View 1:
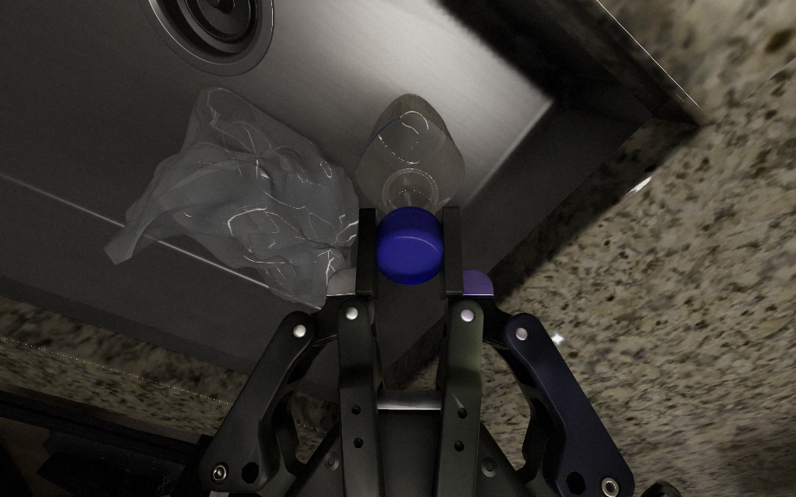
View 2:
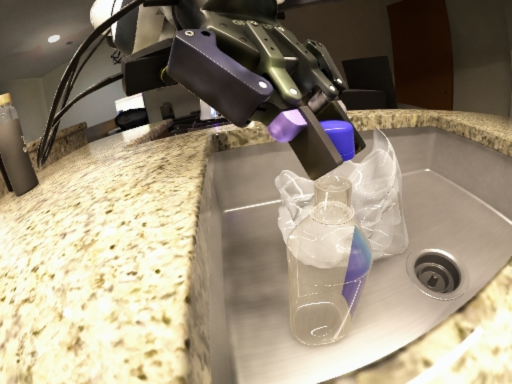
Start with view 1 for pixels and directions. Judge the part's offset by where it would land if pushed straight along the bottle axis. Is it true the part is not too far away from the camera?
No

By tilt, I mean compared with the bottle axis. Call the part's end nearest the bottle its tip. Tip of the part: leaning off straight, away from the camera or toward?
Toward

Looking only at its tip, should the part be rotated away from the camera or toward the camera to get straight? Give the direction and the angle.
Away from the camera, 2.6°

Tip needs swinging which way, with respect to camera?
Away from the camera.
